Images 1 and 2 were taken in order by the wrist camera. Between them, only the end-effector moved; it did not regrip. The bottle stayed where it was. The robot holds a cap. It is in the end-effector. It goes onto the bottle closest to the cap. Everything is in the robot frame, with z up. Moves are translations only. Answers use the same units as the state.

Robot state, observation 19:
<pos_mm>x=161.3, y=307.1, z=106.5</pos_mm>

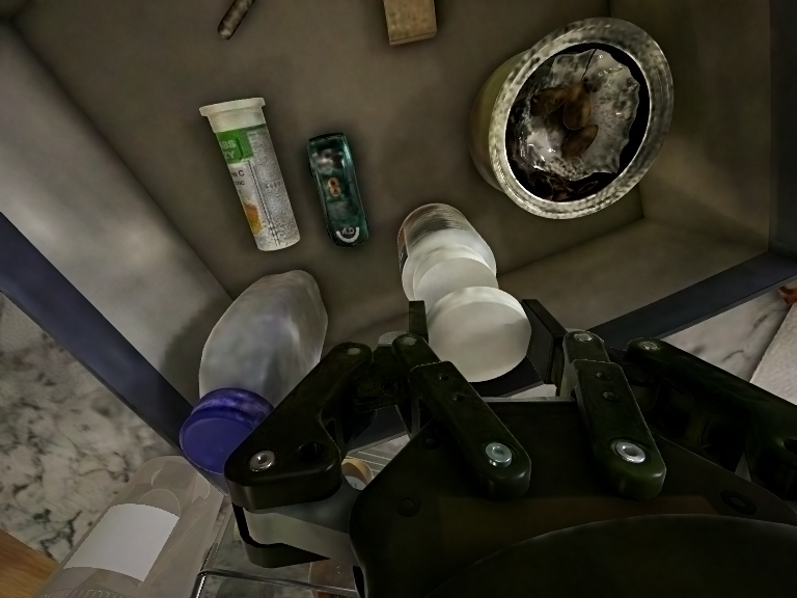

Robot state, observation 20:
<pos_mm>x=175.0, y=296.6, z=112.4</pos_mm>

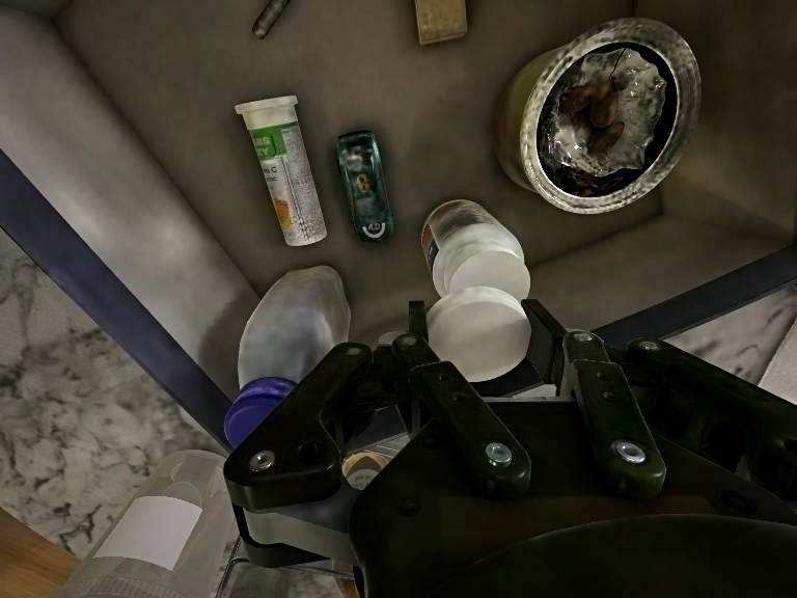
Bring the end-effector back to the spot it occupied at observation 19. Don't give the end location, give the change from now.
x=-13.7, y=10.5, z=-5.9
